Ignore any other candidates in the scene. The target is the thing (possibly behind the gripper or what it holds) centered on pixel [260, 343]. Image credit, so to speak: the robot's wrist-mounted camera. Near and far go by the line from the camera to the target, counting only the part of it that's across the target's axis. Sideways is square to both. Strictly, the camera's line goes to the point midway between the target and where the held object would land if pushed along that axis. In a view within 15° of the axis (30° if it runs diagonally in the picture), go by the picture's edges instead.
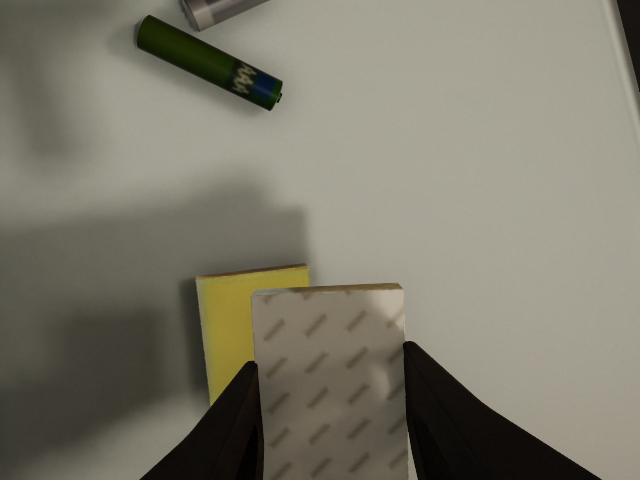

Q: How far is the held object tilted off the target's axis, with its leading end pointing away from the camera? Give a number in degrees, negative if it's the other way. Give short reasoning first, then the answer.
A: If it were straight, the held object would be seen about 30° from end-on
It's seen about 23° from end-on
Its back end leans 30 - 23 = 7° nearer to the camera, so its leading end points further from the camera
Answer: 7
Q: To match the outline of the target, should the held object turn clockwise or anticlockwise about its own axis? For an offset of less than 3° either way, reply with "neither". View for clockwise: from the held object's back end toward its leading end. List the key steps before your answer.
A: Across its leading end, its midline runs from (260, 384) to (401, 377)
Matched to the target, that would run from (260, 386) to (401, 375)
So it's rolled about 2° clockwise
Answer: neither
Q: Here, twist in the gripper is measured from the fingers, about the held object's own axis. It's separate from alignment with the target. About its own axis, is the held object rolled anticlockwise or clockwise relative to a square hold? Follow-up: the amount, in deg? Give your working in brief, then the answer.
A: Across its leading end, its midline runs from (260, 384) to (401, 377)
Square in the fingers, that would run from (260, 385) to (401, 376)
So it's rolled about 1° clockwise
Answer: clockwise, 1°
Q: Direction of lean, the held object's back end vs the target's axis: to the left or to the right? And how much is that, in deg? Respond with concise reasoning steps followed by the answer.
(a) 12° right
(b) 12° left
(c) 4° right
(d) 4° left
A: Leading end at (330, 380)
10 mm back along its center line: (332, 398)
If it were straight, that would be at (342, 399)
The difference has a component of 8.8 px to the left
At about 4.28 px/mm, that's 8.8 / 4.28 = 2.1 mm
Its back end leans asin(2.1 / 10) = 12° that way, so its leading end points to the right
Answer: b
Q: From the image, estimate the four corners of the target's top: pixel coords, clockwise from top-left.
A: (195, 281), (308, 267), (318, 399), (211, 420)
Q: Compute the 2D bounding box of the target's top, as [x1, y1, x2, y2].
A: [195, 267, 318, 420]
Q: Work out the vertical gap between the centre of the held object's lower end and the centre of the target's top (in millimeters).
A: 43.8 mm
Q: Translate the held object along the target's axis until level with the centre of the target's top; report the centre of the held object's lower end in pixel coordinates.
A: (297, 325)
